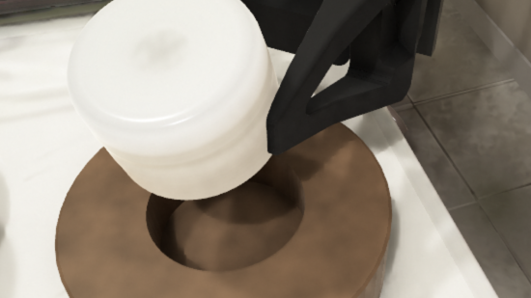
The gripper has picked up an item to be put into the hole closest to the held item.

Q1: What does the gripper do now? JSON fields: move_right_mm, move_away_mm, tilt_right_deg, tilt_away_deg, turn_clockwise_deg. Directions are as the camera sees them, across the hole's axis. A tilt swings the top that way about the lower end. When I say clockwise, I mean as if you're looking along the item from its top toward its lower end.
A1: {"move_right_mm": 2.3, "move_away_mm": -7.0, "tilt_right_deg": 9, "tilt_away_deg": 11, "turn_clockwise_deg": 0}
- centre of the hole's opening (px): [226, 203]
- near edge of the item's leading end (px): [219, 194]
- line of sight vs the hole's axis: 39.3 deg
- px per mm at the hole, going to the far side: 2.2
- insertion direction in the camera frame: [0.01, 0.63, 0.77]
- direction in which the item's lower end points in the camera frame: [0.10, 0.44, 0.89]
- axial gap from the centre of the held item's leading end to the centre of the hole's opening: 3.3 cm
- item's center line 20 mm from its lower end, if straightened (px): [187, 70]
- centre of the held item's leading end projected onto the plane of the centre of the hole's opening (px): [216, 189]
